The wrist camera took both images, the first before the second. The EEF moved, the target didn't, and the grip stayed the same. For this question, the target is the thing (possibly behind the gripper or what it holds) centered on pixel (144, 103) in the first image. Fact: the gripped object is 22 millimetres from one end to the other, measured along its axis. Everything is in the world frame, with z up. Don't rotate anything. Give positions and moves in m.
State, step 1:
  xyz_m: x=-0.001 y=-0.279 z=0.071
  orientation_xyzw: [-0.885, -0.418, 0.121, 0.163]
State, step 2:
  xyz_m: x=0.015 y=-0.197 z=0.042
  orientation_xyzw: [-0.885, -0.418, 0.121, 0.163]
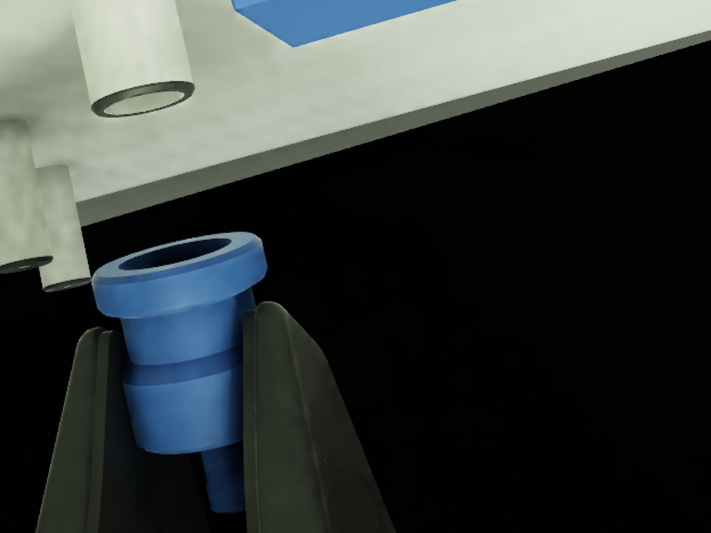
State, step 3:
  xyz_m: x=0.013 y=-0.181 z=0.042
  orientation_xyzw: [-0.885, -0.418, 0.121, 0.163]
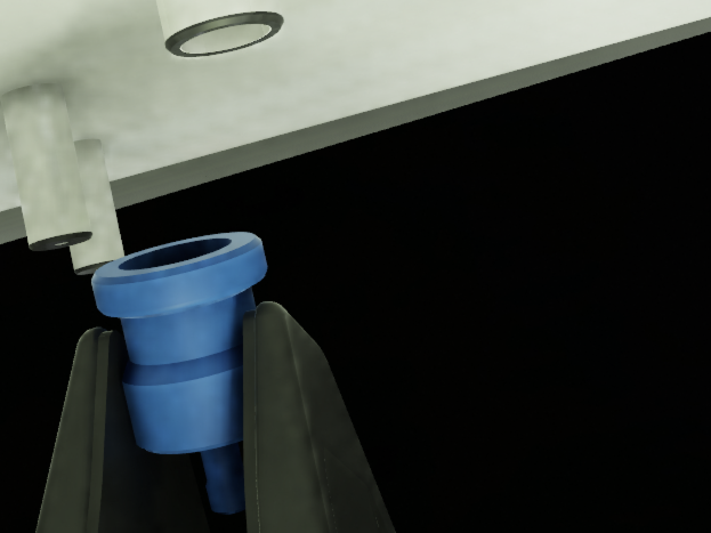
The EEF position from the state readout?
x=0.013 y=-0.181 z=0.042

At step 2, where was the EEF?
x=0.015 y=-0.197 z=0.042
